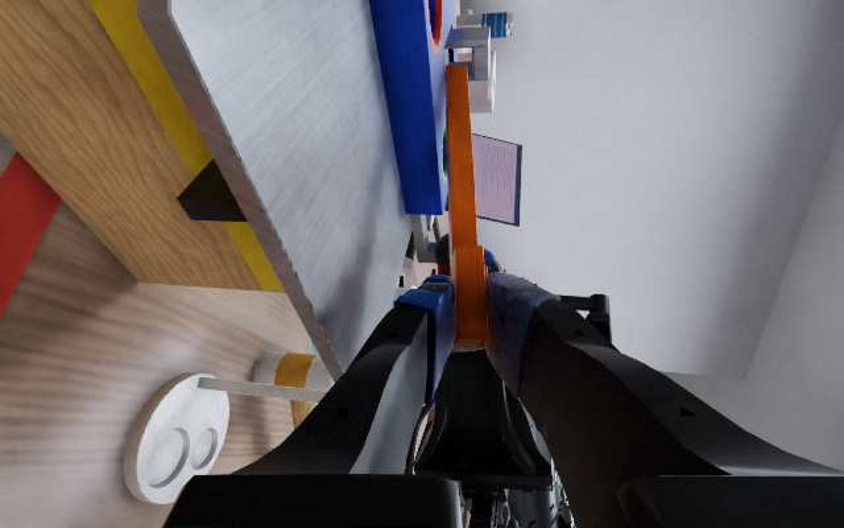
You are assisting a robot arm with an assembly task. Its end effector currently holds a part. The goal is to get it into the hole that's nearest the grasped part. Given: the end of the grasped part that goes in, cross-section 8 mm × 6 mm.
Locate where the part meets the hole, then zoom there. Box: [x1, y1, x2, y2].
[380, 0, 520, 140]
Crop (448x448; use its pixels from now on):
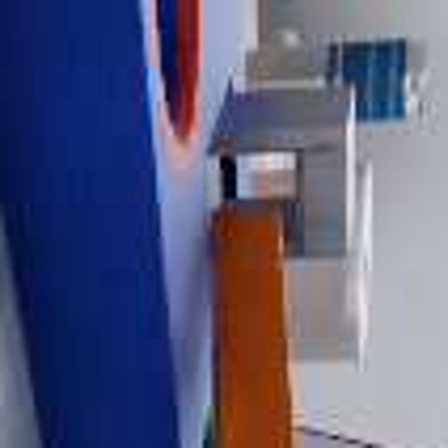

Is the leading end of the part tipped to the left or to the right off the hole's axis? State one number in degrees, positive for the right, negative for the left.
-14

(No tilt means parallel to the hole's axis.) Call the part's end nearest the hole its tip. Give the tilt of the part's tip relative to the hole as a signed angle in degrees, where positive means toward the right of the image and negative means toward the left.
-14°

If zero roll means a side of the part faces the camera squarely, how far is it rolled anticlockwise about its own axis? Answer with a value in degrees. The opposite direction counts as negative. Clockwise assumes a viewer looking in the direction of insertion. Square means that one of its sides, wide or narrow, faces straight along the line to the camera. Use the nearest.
-6

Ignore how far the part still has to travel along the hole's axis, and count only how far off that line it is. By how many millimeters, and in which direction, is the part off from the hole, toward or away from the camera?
2 mm toward the camera

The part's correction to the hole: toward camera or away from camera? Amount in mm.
Away from camera, 2 mm.

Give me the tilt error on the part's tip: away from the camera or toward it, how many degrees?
Toward the camera, 24°

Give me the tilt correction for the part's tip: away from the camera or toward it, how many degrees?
Away from the camera, 24°

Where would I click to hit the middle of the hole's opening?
[250, 197]

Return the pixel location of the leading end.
[243, 221]

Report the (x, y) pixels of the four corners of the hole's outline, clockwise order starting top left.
[203, 158], [295, 153], [296, 236], [208, 239]

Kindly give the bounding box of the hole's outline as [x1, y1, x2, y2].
[203, 153, 296, 239]

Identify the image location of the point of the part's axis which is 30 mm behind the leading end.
[251, 440]

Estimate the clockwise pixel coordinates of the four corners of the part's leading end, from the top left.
[211, 205], [279, 205], [274, 237], [208, 238]

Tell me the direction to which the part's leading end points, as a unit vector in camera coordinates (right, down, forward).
[0.00, -0.96, 0.29]

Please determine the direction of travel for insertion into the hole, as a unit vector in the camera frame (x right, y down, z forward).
[0.17, -0.72, 0.67]

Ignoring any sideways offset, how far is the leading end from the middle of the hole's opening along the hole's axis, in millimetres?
12 mm

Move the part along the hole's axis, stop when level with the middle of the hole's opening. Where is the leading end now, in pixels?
[254, 183]
